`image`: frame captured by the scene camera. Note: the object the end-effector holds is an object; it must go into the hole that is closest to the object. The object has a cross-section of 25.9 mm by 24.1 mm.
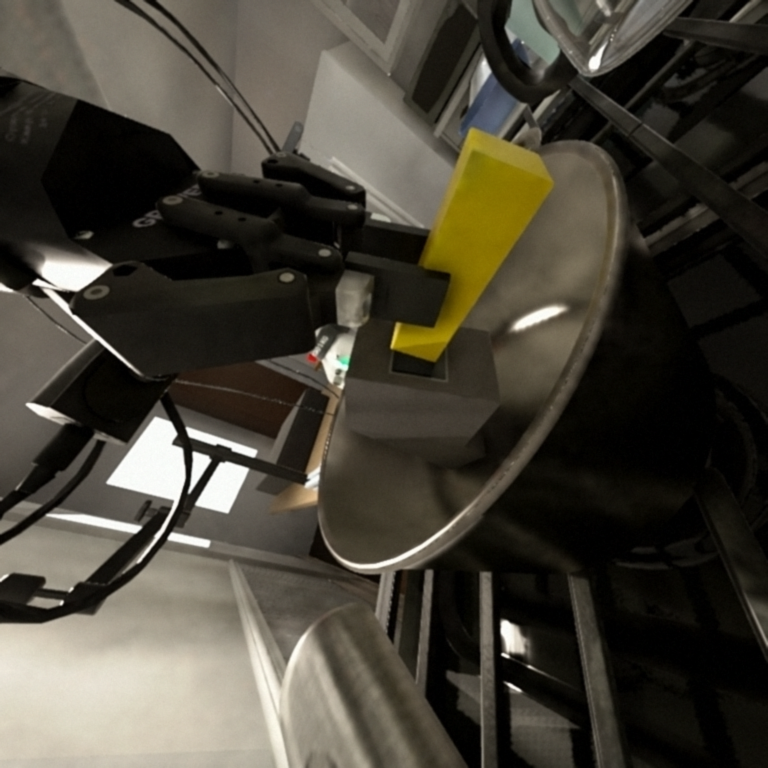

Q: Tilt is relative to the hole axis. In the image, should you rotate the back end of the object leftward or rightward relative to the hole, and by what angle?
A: Leftward, 8.9°

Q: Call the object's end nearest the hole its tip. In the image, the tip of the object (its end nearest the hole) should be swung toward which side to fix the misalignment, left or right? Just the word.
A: right

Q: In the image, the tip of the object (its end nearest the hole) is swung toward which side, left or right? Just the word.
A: left

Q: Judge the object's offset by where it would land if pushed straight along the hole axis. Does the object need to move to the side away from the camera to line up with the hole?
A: No

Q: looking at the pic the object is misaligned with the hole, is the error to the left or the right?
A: to the left

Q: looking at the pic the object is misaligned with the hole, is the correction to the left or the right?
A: to the right

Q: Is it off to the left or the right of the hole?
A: left

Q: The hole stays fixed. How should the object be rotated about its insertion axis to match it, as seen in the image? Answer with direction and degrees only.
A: counterclockwise 2.7 degrees
